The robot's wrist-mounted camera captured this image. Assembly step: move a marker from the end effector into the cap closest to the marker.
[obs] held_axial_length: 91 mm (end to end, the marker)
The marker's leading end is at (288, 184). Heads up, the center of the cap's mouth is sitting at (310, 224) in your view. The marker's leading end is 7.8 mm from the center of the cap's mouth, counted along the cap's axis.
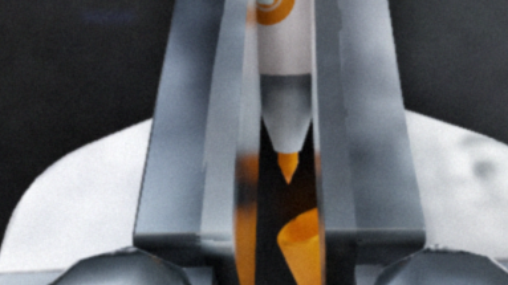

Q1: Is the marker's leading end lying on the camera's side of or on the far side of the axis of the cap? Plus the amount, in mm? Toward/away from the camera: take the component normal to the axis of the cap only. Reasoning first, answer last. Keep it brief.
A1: Leading end at (288, 184), cap at (310, 224)
Gap along the axis ≈ 7.8 mm
Pushed straight in, it lands at (311, 234)
Its miss has a component of 9.7 px towards the camera
Scale that way ≈ 2.95 px/mm
Offset = 9.7 / 2.95 = 3.3 mm
Answer: 3.3 mm to the camera's side

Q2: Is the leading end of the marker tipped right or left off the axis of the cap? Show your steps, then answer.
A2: Leading end at (288, 184)
20 mm back along its center line: (285, 37)
If it were straight, that would be at (225, 50)
The difference has a component of 59.4 px right
At about 7.72 px/mm, that's 59.4 / 7.72 = 7.7 mm
Its tail end leans asin(7.7 / 20) = 23° that way, so its leading end points left
Answer: Left

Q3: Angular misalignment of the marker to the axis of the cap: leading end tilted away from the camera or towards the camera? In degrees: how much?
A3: 4° away
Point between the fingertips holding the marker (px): (284, 7)
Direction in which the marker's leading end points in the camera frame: [0.02, 0.99, 0.17]
